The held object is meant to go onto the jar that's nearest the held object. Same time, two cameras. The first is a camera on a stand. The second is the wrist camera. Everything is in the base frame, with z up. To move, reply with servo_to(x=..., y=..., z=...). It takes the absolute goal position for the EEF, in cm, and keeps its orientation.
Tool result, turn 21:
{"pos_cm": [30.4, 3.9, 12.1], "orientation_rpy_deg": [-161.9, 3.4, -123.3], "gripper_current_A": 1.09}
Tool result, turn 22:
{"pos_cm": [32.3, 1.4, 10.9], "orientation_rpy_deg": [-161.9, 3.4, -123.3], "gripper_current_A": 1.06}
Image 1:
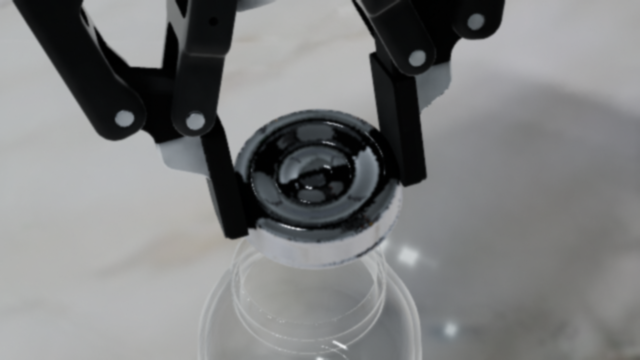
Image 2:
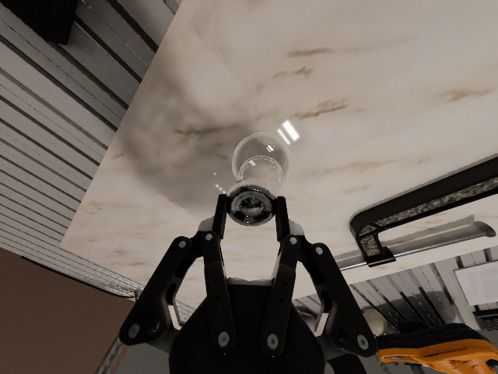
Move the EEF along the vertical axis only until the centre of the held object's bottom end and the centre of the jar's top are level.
servo_to(x=32.3, y=1.4, z=9.8)

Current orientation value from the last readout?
[-161.9, 3.4, -123.3]
